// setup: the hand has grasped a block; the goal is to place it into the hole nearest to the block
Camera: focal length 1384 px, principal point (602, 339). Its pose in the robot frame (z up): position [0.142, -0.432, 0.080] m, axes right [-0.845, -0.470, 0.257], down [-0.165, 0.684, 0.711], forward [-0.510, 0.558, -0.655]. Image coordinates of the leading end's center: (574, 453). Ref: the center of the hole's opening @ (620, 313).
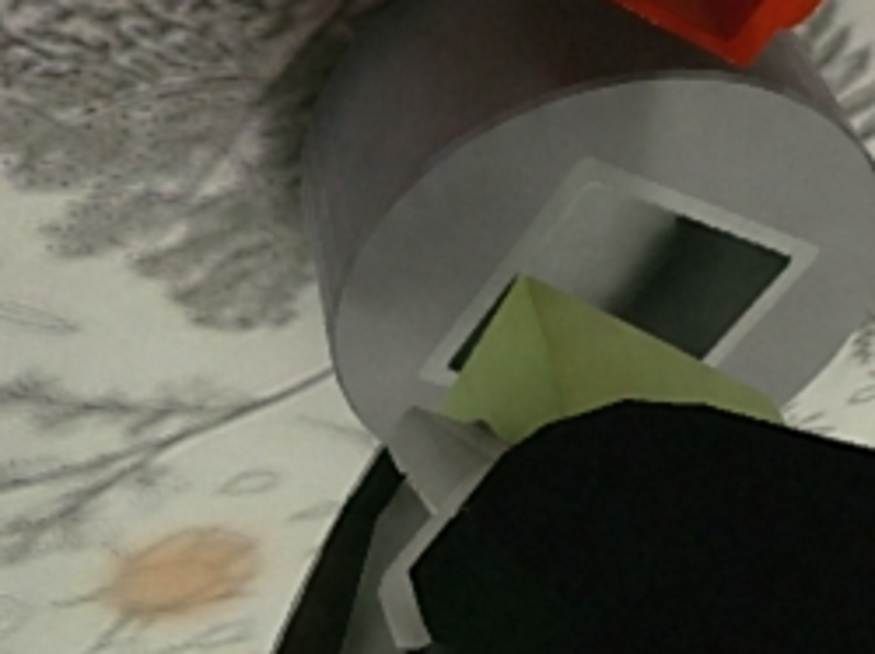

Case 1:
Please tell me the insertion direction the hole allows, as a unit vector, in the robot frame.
[0.00, 0.00, -1.00]
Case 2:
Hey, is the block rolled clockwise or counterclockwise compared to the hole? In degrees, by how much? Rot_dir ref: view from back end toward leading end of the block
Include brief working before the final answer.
Across its leading end, its midline runs from (500, 567) to (652, 333)
Matched to the hole, that would run from (503, 568) to (649, 331)
So it's rolled about 1° clockwise
Final answer: Clockwise, 1°
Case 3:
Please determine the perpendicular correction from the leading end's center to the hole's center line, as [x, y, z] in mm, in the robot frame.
[-12.4, 1.6, 0.0]
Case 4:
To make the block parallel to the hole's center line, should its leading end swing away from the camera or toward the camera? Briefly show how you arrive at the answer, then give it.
If it were straight, the block would be seen about 53° from end-on
It's seen about 30° from end-on
Its back end leans 53 - 30 = 23° toward the camera, so its leading end points away from the camera
Final answer: Toward
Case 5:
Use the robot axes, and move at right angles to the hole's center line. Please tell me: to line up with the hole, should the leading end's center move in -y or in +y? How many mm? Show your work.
Move right ≈ 8.3 mm, along [-0.75, -0.66, 0.00]
Move away from the camera ≈ 9.4 mm, along [-0.66, 0.75, 0.00]
y: 8.3 × -0.66 + 9.4 × 0.75 = 1.6 mm
Final answer: +y, 1.6 mm
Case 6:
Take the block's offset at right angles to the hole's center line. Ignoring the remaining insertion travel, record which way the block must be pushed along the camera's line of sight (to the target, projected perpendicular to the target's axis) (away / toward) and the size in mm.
Away, 9.4 mm
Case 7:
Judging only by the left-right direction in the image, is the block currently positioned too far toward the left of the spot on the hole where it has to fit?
Yes
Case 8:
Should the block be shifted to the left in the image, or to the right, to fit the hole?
It should be shifted to the right.
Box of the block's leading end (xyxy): [371, 266, 774, 616]
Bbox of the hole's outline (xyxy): [442, 178, 796, 422]
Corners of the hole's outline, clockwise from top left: (589, 178), (796, 257), (646, 422), (442, 369)
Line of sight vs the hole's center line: 48°
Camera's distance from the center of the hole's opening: 13.8 cm
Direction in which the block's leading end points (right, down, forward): [-0.17, -0.41, 0.90]
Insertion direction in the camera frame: [-0.26, -0.71, 0.66]
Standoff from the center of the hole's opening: 21.6 mm
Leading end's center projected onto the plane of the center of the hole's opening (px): (518, 278)
